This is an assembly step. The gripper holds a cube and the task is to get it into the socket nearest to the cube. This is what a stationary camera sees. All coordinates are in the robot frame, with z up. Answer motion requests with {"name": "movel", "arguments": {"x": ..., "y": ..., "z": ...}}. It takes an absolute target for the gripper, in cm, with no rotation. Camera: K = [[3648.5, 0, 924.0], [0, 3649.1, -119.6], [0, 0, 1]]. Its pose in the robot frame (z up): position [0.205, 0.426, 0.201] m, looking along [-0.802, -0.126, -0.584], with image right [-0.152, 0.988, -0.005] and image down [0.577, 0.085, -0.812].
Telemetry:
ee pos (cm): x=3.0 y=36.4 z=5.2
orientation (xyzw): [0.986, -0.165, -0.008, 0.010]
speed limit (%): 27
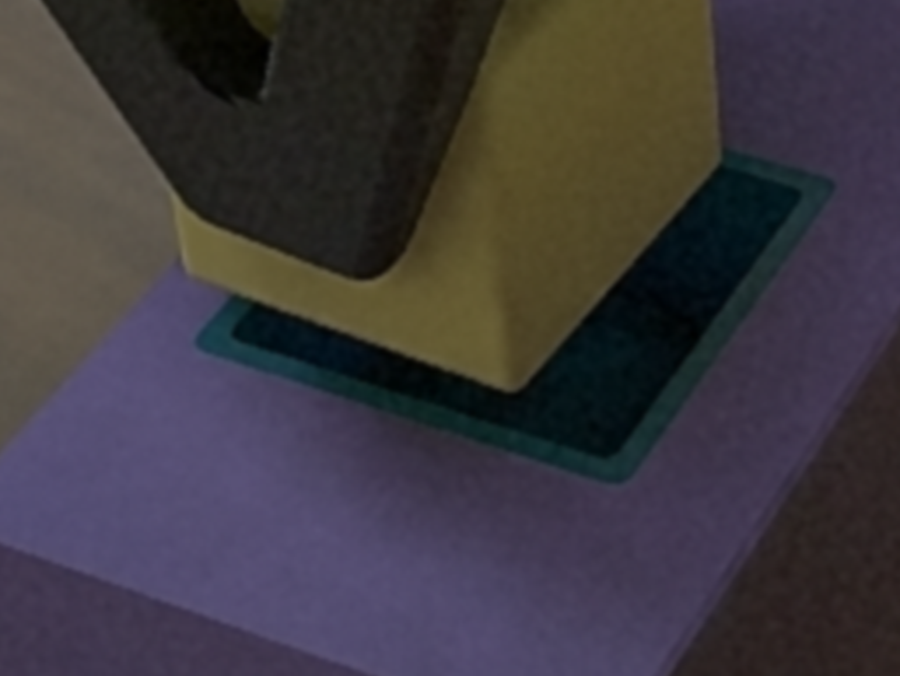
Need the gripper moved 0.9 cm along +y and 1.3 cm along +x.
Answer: {"name": "movel", "arguments": {"x": 4.3, "y": 37.3, "z": 5.2}}
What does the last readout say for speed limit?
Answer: 27%
